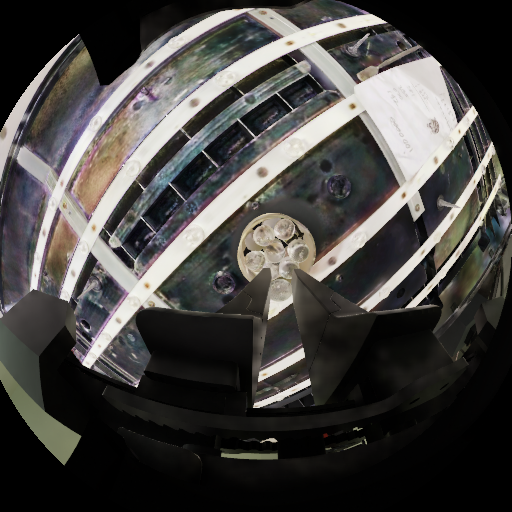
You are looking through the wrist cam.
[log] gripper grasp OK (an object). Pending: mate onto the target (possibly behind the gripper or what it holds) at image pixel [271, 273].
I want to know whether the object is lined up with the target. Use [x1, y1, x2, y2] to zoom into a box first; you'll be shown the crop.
[220, 210, 320, 310]
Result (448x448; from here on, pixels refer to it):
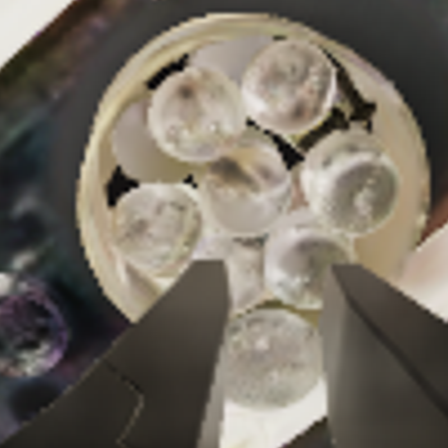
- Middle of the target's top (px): (228, 282)

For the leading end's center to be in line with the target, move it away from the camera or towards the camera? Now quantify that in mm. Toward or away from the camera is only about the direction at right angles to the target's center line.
Away, 3.3 mm

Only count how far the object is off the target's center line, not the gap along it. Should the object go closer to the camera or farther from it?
Farther
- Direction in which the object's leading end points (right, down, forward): [0.02, -0.41, 0.91]
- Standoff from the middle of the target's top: 31.3 mm
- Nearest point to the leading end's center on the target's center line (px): (256, 382)
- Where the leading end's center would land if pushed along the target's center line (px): (236, 262)

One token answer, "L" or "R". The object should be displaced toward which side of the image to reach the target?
L
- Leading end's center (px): (267, 357)
